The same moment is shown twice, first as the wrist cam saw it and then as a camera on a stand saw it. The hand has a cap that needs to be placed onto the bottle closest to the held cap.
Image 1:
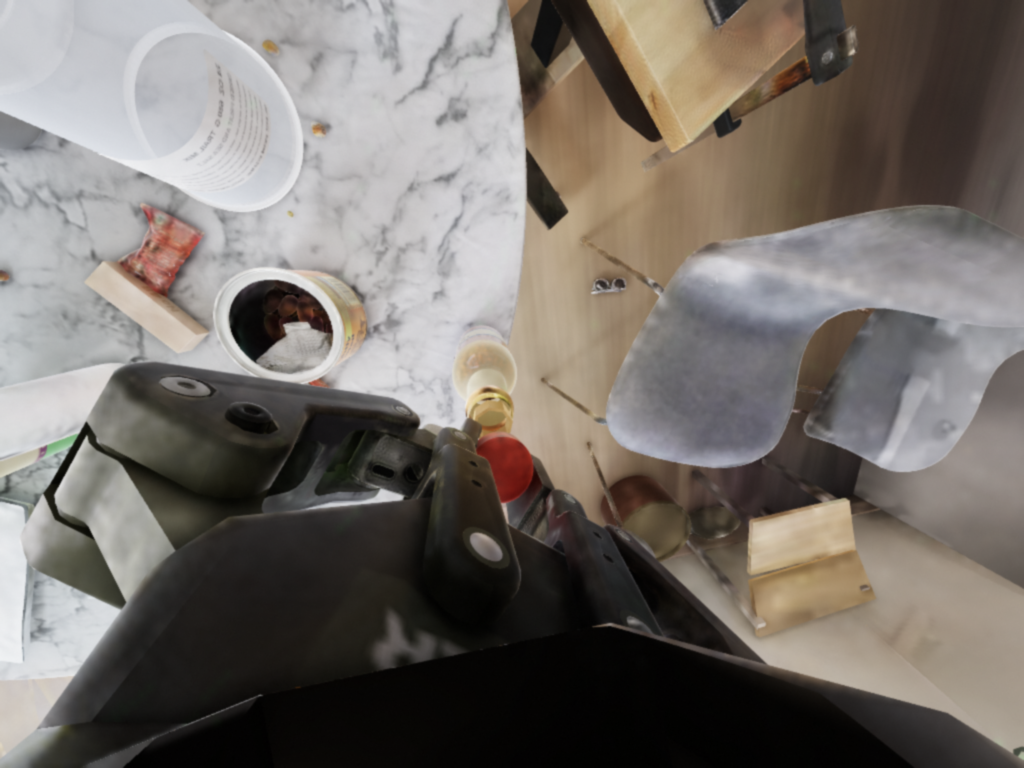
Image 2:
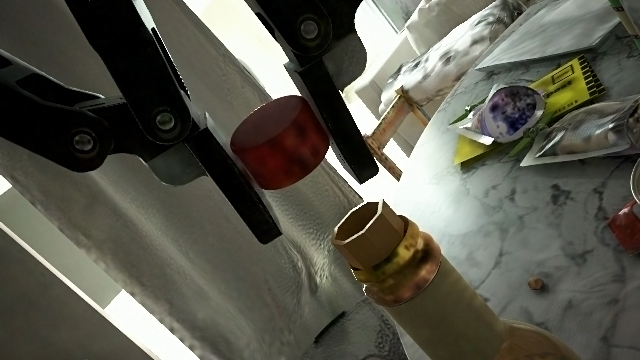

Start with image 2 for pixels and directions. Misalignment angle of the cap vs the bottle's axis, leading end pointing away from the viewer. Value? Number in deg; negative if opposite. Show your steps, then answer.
If it were straight, the cap would be seen about 79° from end-on
It's seen about 62° from end-on
Its tail end leans 79 - 62 = 17° toward the viewer, so its leading end points away from the viewer
Answer: +17
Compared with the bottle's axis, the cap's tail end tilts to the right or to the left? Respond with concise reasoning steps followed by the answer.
Leading end at (291, 159)
10 mm back along its center line: (273, 132)
If it were straight, that would be at (267, 133)
The difference has a component of 4.3 px to the right
At about 3.67 px/mm, that's 4.3 / 3.67 = 1.2 mm
Its tail end leans asin(1.2 / 10) = 7° that way, so its leading end points to the left
Answer: right
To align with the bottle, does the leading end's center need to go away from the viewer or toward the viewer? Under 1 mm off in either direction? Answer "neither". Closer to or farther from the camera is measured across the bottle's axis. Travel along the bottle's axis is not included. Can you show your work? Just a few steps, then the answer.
Image 2: leading end at (291, 159), bottle at (356, 220)
Image 1: leading end at (498, 461), bottle at (492, 426)
Let g be the gap along the axis, d the offset away from image 2's camera, and s the offset to the right in image 2
s ≈ -2.1 mm
In image 2 it looks 24.8 mm out along the axis: 0.93 g + 0.36 d = 24.8
In image 1 it looks -0.1 mm across the axis (right is positive): -0.6 d - 0.8 s = -0.1
Solving: g = 25.5 mm, d = 3.0 mm
Answer: toward
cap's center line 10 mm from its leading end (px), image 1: (501, 468)
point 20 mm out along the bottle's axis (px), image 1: (496, 446)
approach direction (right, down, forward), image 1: [-0.13, -0.31, 0.94]
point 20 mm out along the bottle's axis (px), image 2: (311, 170)
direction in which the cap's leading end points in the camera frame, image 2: [0.47, 0.71, 0.52]
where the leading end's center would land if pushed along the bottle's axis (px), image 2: (348, 222)
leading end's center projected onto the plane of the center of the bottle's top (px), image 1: (493, 432)
